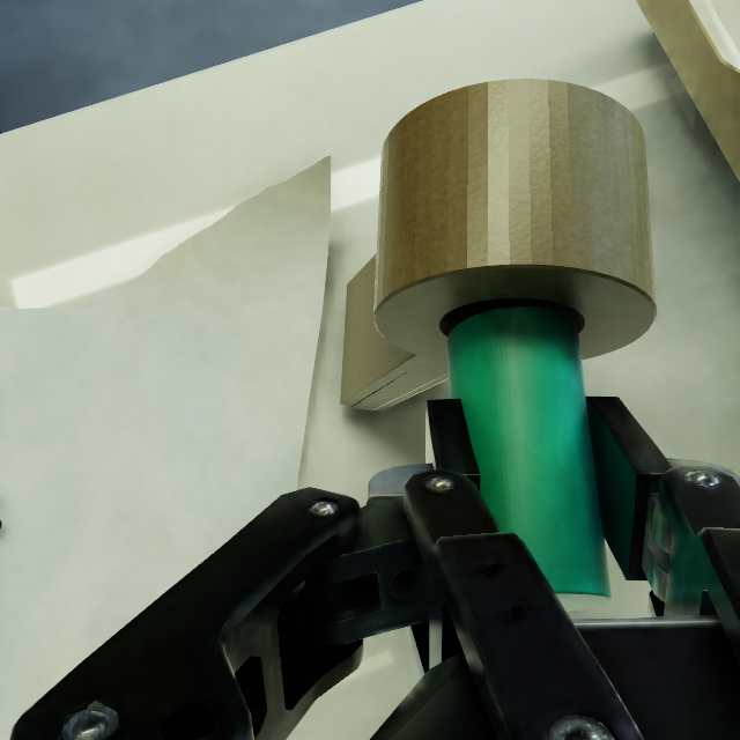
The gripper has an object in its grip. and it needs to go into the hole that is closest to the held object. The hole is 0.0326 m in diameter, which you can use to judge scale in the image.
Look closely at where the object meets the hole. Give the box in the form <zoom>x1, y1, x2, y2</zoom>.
<zoom>340, 270, 700, 630</zoom>
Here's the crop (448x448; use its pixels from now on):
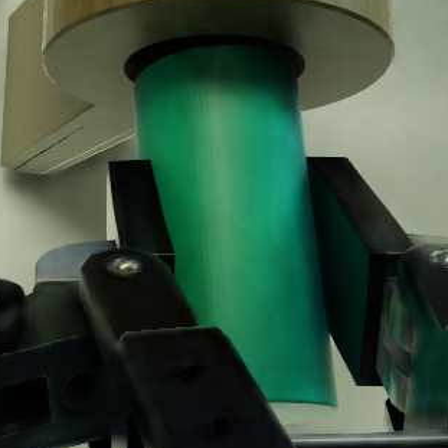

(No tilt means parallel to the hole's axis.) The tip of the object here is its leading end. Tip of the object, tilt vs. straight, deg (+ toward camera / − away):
-6°

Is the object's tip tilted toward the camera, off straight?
No.

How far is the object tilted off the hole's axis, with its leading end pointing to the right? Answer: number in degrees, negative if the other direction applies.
-5

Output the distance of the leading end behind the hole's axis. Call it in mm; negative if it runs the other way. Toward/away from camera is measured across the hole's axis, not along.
0.0

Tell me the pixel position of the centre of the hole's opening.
(213, 69)

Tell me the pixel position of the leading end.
(213, 82)

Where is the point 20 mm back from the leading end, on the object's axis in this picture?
(223, 185)

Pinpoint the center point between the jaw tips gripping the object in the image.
(223, 214)

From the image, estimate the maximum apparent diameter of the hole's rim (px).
181

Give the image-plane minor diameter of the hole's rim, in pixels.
64

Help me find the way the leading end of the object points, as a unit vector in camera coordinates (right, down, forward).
[-0.02, -0.91, 0.41]

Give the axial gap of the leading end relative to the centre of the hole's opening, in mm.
2.6

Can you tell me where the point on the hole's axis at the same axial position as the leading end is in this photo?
(213, 82)

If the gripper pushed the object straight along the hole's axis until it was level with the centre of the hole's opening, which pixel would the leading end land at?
(213, 69)

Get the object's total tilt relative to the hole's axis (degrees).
8

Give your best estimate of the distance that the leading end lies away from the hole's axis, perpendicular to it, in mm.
0.0
